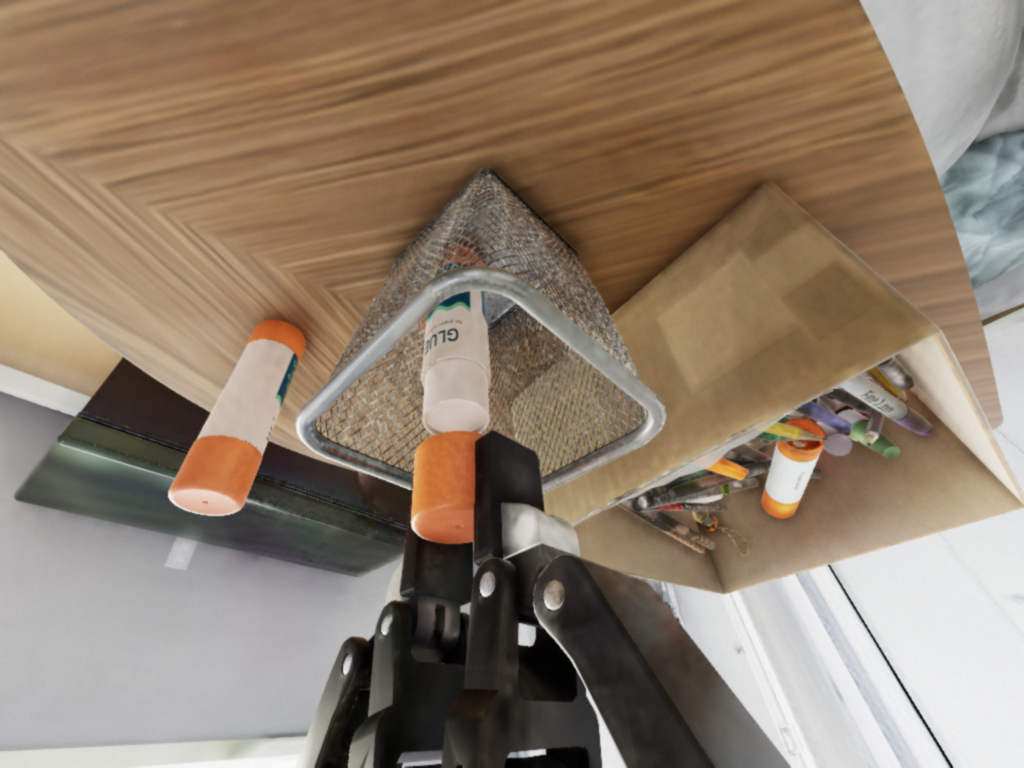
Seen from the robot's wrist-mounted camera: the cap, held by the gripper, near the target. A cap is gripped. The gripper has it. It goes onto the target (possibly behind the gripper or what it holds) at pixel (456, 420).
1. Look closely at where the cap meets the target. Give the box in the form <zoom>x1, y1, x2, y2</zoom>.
<zoom>330, 330, 580, 580</zoom>
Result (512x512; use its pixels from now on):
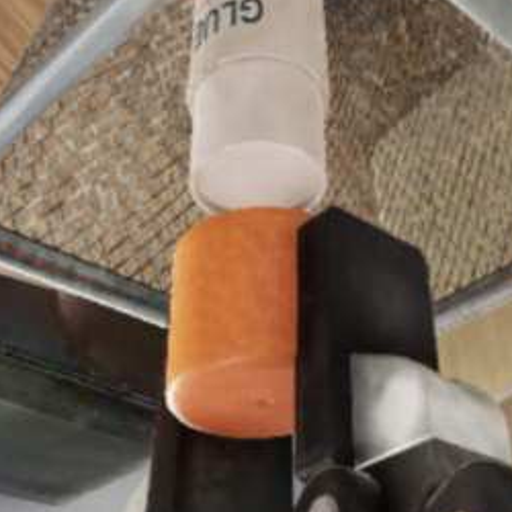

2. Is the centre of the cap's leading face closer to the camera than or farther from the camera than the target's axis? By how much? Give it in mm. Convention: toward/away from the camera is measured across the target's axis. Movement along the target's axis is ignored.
2.2 mm closer

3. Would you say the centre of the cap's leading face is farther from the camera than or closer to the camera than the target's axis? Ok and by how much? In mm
2.2 mm closer

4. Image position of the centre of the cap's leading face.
(262, 255)

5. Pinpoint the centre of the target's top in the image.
(258, 186)

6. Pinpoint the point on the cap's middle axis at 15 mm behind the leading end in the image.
(263, 342)

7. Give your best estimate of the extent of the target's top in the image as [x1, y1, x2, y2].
[188, 141, 326, 225]

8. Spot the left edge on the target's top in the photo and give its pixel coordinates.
(188, 186)

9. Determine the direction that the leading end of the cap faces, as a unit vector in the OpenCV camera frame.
[-0.09, -0.74, 0.66]

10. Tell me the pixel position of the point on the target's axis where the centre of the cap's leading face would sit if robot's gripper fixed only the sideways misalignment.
(257, 263)

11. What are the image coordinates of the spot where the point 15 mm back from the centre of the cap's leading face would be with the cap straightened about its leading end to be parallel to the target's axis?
(261, 341)

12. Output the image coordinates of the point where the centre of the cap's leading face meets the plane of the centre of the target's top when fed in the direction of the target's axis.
(263, 178)
